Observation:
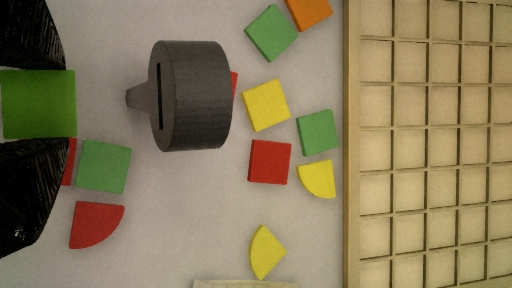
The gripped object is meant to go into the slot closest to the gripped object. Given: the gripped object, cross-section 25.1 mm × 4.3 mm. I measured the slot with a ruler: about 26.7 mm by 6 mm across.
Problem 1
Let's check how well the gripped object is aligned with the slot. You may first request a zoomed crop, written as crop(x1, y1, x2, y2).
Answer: crop(0, 0, 280, 280)
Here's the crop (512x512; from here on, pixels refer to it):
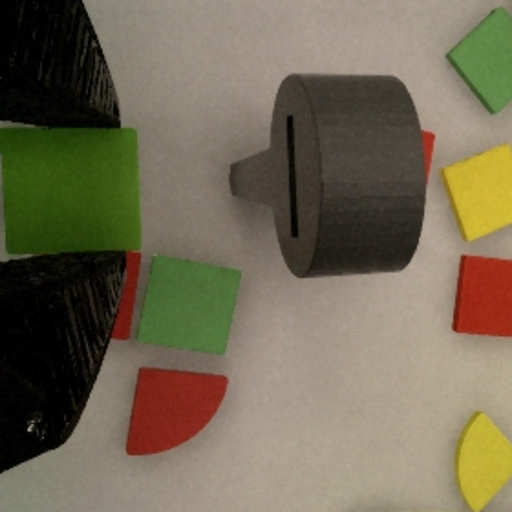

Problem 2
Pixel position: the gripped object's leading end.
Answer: [139, 189]

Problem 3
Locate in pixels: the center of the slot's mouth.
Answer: [292, 177]

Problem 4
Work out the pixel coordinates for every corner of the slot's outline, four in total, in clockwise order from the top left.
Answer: [286, 116], [292, 115], [298, 238], [291, 236]

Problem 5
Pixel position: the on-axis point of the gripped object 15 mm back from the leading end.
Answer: [60, 190]

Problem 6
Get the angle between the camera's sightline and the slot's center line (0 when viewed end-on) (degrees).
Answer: 76

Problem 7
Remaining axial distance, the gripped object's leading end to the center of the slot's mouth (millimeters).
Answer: 32 mm

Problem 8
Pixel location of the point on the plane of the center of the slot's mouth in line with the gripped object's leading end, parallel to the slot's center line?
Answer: [294, 184]

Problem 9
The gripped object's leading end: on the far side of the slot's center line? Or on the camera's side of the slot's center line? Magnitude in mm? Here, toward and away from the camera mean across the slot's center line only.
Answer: 2 mm to the camera's side

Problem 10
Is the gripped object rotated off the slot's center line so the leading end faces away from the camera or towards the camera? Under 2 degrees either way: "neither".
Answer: Towards

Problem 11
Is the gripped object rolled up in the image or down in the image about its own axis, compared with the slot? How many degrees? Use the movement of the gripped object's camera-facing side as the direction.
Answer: 1 degree down

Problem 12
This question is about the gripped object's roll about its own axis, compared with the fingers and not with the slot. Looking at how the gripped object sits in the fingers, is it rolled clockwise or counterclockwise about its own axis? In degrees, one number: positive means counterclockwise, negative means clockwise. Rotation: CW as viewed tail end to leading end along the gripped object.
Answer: -1
